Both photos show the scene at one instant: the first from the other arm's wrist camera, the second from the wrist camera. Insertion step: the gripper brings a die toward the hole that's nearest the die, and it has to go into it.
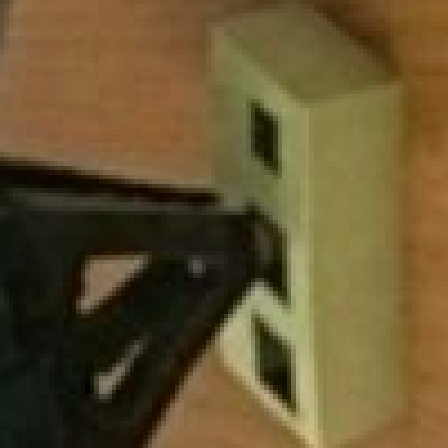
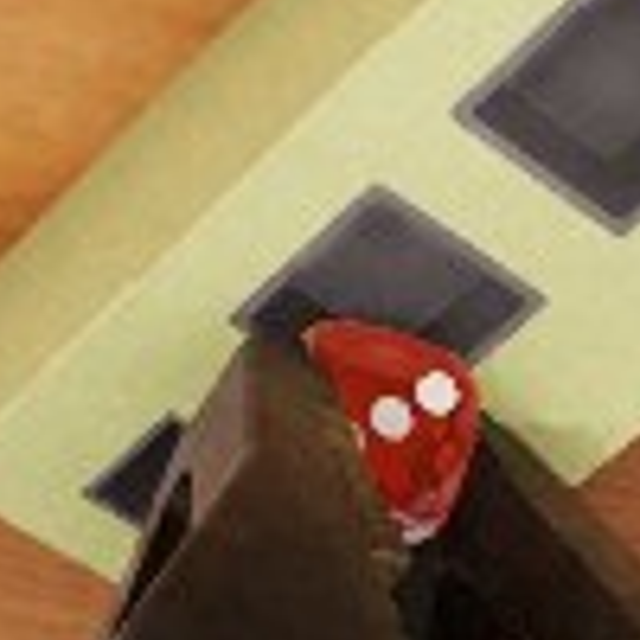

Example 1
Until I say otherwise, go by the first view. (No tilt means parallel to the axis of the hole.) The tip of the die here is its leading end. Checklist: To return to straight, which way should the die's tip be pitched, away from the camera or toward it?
The tip should be pitched 14° toward the camera.
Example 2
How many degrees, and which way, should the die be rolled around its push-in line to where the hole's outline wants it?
21° clockwise.
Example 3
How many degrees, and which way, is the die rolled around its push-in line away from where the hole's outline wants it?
21° counterclockwise.
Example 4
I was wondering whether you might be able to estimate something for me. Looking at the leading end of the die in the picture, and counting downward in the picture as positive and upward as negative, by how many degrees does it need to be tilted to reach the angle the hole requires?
-33°
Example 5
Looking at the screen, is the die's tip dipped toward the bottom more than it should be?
Yes
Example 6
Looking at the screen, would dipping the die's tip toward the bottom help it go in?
No
